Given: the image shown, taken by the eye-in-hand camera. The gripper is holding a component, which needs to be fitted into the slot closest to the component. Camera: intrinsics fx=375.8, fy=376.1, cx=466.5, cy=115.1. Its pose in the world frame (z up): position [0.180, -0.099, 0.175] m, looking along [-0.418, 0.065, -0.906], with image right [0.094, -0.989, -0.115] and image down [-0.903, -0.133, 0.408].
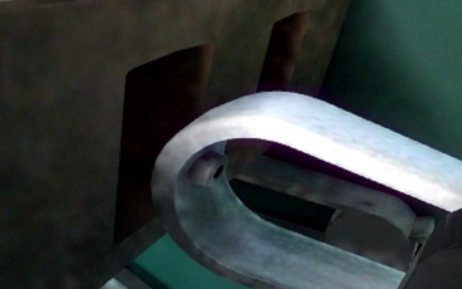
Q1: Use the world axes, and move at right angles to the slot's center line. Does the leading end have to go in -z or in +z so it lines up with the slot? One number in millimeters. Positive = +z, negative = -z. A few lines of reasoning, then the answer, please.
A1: Move down in the image ≈ -0.1 mm, along [-0.63, 0.25, 0.73]
Move away from the camera ≈ 1.9 mm, along [-0.68, 0.27, -0.68]
z: -0.1 × 0.73 + 1.9 × -0.68 = -1.4 mm
Answer: -1.4

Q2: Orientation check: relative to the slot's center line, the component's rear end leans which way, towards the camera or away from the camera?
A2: Away

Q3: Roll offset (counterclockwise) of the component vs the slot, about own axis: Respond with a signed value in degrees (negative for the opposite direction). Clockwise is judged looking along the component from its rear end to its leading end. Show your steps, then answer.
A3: Across its leading end, its midline runs from (169, 176) to (182, 124)
Matched to the slot, that would run from (172, 174) to (179, 126)
So it's rolled about 6° clockwise
Answer: -6

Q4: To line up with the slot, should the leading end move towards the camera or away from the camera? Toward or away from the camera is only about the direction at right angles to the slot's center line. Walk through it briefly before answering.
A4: Leading end at (175, 151), slot at (163, 145)
Gap along the axis ≈ 4.4 mm
Pushed straight in, it lands at (159, 143)
Its miss has a component of 3.9 px towards the camera
Scale that way ≈ 2.08 px/mm
Offset = 3.9 / 2.08 = 1.9 mm
Answer: Away

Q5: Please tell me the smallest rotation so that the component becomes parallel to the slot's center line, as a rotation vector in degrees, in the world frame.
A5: [-5, 2, 0]

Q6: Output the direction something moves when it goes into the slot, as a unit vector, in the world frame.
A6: [0.36, 0.93, 0.00]

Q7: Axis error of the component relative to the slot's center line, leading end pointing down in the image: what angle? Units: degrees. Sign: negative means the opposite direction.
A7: 4

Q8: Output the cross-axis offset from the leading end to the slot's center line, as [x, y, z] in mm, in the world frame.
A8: [-1.2, 0.5, -1.3]
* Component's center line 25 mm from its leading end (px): (269, 187)
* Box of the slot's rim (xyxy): [112, 38, 216, 250]
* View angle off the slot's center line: 63°
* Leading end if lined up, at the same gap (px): (179, 152)
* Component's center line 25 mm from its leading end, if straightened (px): (264, 192)
